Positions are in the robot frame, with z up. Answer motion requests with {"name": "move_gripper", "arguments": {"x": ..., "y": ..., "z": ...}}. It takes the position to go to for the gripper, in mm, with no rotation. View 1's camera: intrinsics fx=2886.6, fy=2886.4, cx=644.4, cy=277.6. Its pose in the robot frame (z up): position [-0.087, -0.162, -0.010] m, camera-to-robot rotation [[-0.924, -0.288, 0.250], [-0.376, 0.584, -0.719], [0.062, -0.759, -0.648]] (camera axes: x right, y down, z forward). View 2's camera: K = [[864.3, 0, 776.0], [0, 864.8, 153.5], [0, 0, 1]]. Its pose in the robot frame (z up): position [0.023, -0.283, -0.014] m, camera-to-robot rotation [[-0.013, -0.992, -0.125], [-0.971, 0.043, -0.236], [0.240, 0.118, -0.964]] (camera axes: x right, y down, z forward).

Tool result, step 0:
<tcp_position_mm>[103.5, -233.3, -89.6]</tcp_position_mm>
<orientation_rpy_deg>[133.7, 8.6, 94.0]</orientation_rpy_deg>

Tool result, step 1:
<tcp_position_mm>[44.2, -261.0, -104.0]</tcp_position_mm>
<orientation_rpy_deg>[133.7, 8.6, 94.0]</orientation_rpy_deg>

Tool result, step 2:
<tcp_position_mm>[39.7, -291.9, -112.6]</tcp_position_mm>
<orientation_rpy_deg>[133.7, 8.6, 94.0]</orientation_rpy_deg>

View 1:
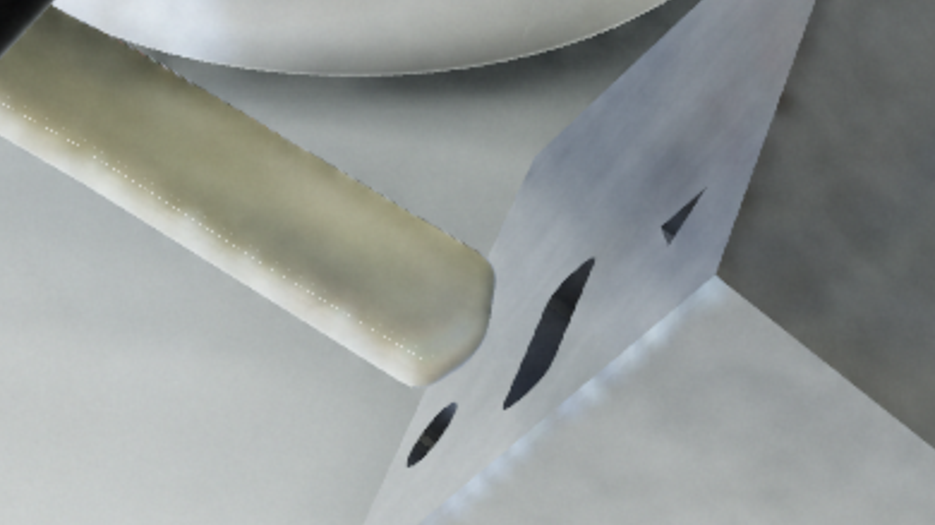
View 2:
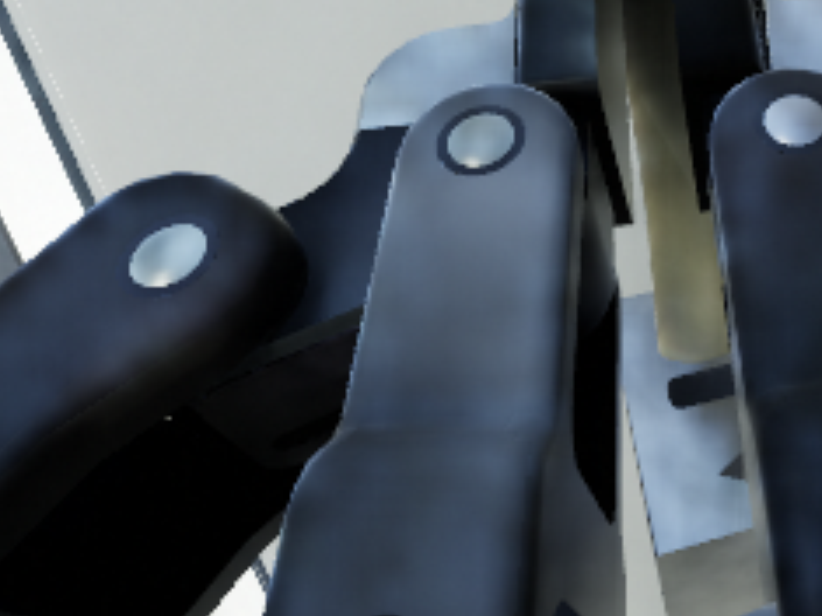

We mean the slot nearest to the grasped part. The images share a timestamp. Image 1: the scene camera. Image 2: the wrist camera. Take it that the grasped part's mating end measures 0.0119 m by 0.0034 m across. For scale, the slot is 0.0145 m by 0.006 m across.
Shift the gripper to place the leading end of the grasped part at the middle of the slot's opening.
{"name": "move_gripper", "arguments": {"x": 35.6, "y": -294.0, "z": -111.9}}
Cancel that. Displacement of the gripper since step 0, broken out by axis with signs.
[-63.8, -58.6, -23.0]
